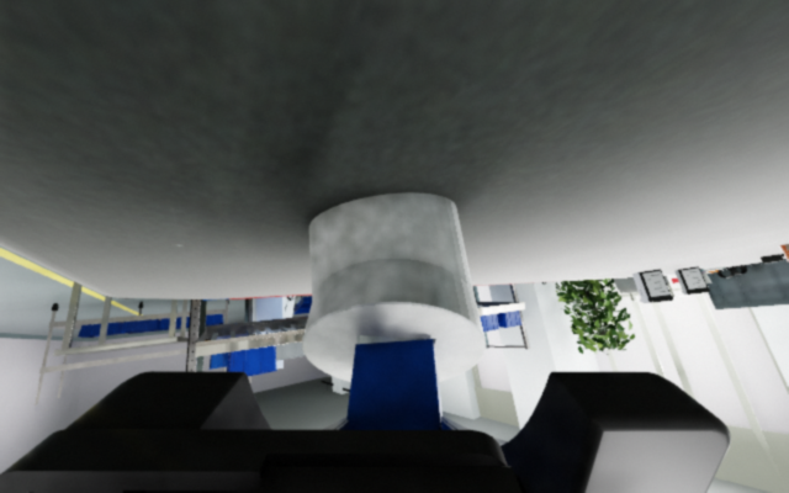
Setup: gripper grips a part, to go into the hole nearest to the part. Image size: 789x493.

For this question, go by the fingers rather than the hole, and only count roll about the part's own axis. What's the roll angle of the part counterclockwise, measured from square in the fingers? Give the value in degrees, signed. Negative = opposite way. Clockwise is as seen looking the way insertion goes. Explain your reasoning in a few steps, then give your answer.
Across its leading end, its midline runs from [364, 360] to [435, 355]
Square in the fingers, that would run from [363, 357] to [435, 358]
So it's rolled about 10° counterclockwise
Answer: 10
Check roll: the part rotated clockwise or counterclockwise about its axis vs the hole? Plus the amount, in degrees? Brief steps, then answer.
Across its leading end, its midline runs from [364, 360] to [435, 355]
Matched to the hole, that would run from [363, 356] to [435, 359]
So it's rolled about 14° counterclockwise
Answer: Counterclockwise, 14°
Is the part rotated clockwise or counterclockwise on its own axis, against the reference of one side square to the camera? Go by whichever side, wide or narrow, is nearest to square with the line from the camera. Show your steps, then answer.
Across its leading end, its midline runs from [364, 360] to [435, 355]
Square to the camera, that would run from [363, 357] to [435, 358]
So it's rolled about 9° counterclockwise
Answer: Counterclockwise
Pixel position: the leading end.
[399, 358]
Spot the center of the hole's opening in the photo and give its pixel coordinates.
[393, 355]
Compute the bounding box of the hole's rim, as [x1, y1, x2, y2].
[356, 335, 436, 371]
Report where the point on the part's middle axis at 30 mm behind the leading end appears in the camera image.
[399, 413]
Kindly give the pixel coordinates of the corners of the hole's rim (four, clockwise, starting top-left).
[356, 335], [436, 338], [424, 371], [358, 368]
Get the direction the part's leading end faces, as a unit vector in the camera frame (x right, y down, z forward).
[0.01, -0.70, 0.72]
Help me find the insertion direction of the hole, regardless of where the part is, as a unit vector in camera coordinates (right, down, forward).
[0.00, -0.69, 0.72]
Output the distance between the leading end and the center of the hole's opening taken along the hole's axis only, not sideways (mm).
1.8 mm
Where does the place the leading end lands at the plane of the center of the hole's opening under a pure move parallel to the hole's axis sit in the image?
[399, 355]
